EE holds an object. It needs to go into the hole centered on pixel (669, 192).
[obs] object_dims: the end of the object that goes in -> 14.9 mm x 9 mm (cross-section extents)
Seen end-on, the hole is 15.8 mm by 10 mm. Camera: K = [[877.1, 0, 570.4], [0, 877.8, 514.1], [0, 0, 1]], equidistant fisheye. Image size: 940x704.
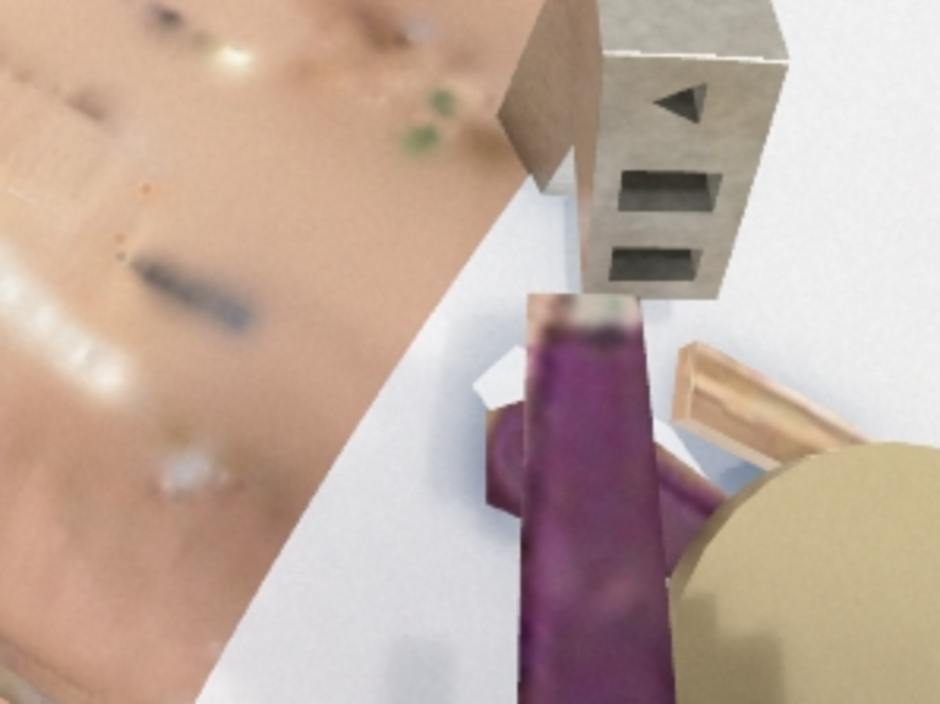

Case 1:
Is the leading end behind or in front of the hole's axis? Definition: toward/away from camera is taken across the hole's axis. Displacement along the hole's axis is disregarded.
in front

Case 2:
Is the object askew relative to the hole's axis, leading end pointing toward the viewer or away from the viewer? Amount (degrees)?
toward, 5 deg

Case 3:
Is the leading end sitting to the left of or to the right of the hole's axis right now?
left

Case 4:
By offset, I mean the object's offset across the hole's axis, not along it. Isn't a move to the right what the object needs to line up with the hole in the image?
Yes

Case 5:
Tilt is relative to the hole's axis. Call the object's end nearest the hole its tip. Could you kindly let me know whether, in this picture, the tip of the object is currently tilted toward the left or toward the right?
The tip is tilted toward the right.

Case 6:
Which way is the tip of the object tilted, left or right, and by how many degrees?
Right, 2 degrees
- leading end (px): (583, 308)
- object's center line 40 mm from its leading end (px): (593, 626)
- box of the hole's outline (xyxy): [617, 170, 723, 213]
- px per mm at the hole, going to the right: 6.3
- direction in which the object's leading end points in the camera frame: [-0.02, -0.96, 0.26]
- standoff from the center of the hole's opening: 30.9 mm
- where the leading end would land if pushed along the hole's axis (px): (573, 136)
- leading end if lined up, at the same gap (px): (690, 357)
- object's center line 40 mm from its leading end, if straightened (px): (600, 619)
